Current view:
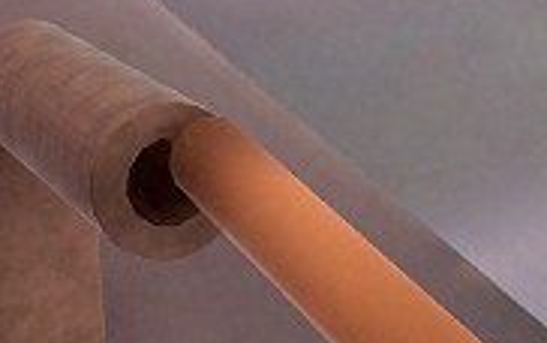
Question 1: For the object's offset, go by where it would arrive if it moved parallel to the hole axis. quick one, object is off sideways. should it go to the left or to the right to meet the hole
to the left
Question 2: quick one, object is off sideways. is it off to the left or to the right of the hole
to the right
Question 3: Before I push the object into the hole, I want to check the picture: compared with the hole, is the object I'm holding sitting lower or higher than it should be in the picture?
higher
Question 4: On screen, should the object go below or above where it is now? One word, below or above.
below
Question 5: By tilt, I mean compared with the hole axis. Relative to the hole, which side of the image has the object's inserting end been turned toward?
Left
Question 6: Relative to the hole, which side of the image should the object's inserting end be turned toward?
Right
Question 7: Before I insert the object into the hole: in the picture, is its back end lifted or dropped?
Dropped
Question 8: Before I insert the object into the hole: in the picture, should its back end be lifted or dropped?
Lifted
